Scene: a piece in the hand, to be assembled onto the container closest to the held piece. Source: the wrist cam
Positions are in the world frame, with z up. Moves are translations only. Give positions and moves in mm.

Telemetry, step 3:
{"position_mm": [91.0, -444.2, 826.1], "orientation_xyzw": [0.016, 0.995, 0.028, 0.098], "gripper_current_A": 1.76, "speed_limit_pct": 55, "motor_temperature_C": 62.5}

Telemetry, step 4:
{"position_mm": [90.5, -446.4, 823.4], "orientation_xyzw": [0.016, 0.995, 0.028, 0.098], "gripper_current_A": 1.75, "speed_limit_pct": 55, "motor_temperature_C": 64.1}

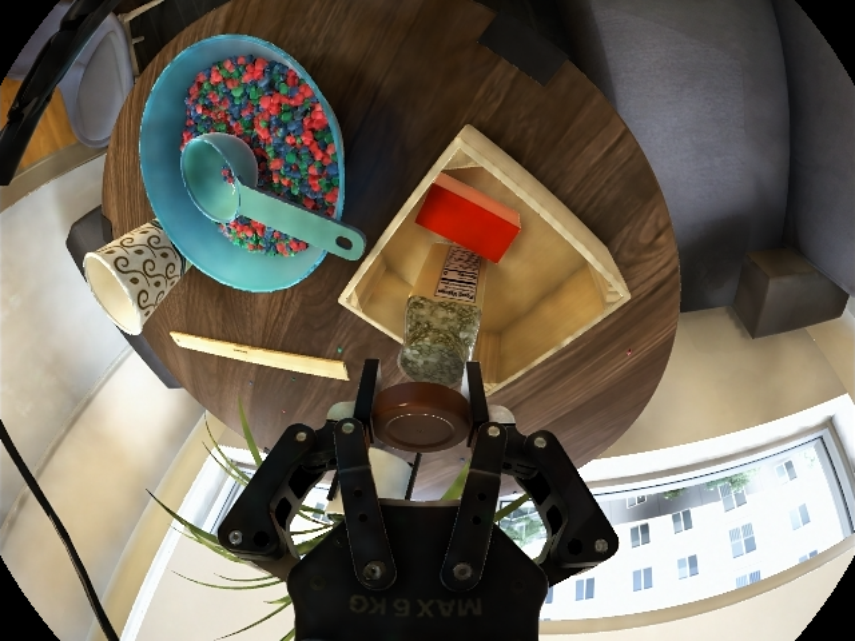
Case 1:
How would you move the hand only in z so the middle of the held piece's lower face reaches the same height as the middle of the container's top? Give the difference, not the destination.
[0.0, 0.0, -28.6]
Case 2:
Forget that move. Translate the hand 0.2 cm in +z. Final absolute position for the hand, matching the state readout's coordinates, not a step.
[90.5, -446.4, 825.4]
